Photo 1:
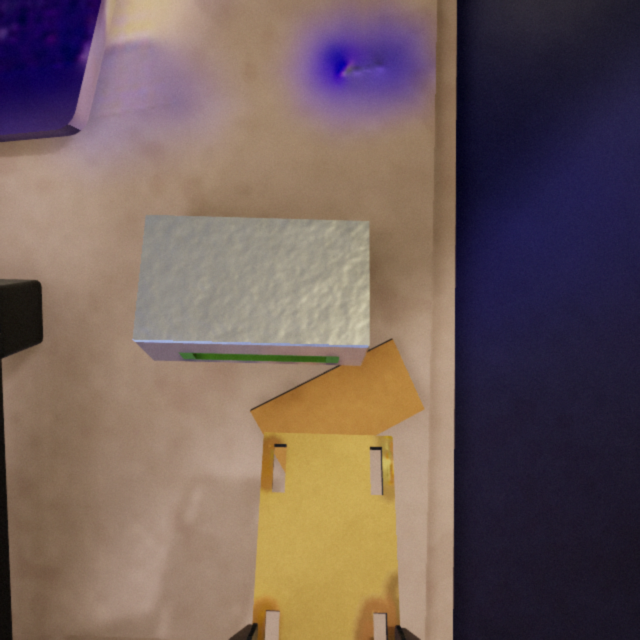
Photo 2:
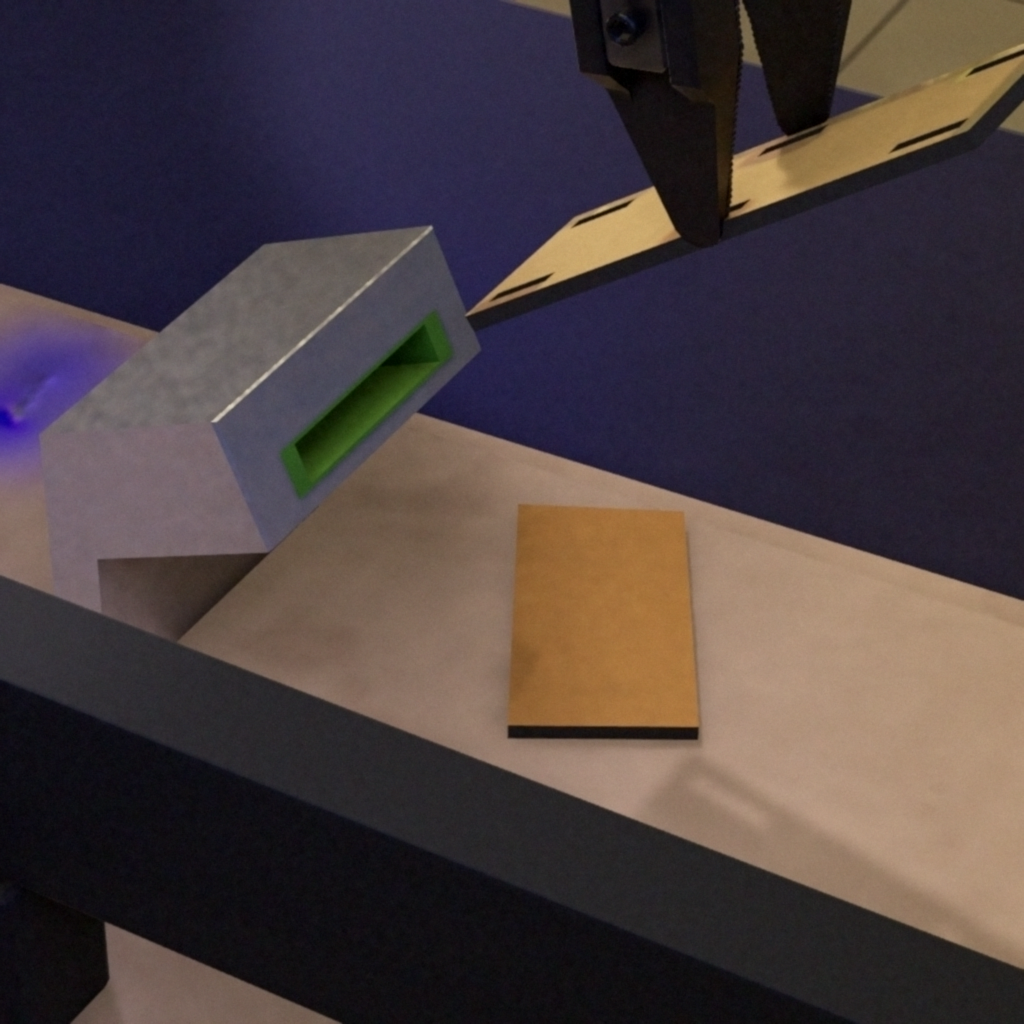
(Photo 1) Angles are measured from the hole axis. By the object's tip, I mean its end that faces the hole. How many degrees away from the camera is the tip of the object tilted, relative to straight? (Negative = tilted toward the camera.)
12°
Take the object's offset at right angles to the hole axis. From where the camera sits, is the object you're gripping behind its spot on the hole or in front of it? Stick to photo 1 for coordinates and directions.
In front
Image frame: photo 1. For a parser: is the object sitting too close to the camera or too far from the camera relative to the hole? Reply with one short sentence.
It is too close to the camera.
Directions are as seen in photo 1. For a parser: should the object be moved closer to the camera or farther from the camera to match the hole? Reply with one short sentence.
It should be moved farther from the camera.
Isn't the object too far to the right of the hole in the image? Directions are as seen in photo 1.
Yes
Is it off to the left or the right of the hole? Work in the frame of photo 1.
right
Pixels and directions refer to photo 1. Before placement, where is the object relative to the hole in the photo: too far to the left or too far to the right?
It's too far to the right.
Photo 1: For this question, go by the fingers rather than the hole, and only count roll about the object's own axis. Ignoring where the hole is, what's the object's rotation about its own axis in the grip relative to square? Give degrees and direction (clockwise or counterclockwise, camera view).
2° clockwise
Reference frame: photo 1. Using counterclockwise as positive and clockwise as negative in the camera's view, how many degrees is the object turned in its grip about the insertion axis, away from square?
-2°
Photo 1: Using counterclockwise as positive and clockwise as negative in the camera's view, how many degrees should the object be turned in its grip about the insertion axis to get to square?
+2°
